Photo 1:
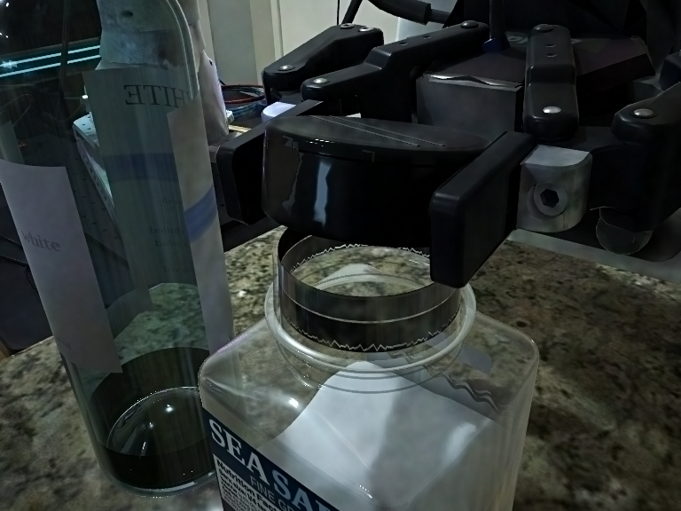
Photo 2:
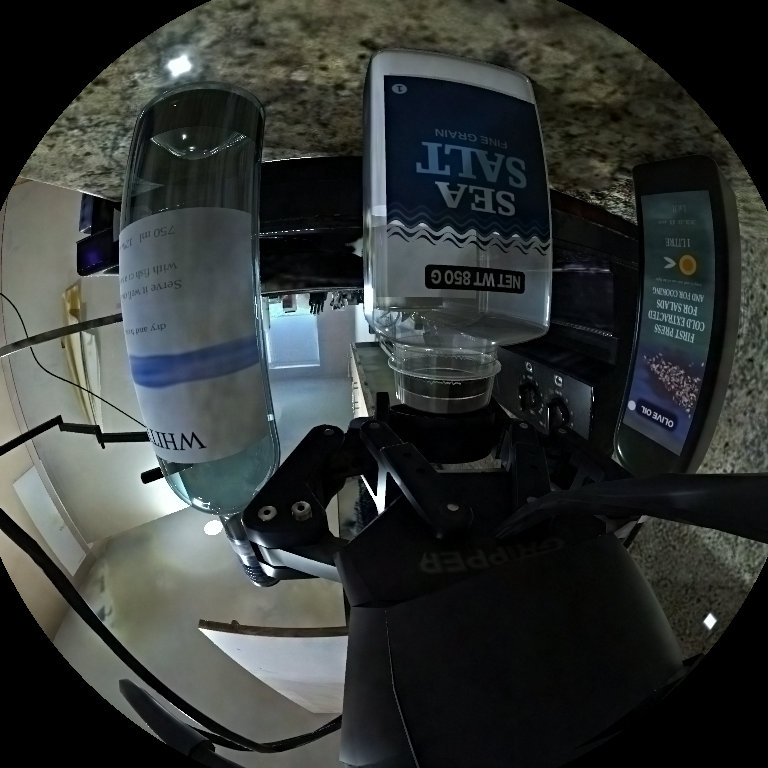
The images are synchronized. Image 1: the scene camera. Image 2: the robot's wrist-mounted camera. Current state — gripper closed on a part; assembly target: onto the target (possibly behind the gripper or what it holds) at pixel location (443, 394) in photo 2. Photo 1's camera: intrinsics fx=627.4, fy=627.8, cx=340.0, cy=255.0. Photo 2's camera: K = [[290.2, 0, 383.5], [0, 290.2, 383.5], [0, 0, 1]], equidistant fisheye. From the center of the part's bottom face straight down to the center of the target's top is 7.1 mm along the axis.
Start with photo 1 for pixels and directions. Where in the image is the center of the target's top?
(368, 243)
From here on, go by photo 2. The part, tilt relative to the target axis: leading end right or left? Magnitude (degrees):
1° left
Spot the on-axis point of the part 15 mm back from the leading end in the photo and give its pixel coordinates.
(439, 437)
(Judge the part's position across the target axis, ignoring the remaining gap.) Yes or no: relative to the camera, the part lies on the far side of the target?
No
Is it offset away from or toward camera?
Toward
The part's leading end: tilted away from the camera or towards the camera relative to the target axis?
Away
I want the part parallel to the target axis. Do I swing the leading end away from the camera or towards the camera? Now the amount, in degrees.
15° towards
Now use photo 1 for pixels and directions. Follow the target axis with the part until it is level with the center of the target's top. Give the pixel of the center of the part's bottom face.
(371, 238)
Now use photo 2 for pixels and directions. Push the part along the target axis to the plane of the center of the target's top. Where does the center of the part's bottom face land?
(442, 396)
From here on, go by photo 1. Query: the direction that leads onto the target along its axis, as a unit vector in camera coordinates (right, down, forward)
[0.03, 0.85, 0.53]
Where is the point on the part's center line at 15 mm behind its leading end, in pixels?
(377, 153)
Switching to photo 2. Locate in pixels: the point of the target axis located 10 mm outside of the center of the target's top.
(441, 412)
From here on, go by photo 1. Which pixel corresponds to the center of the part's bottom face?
(371, 213)
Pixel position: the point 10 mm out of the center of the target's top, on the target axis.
(368, 207)
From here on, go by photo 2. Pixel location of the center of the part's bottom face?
(441, 409)
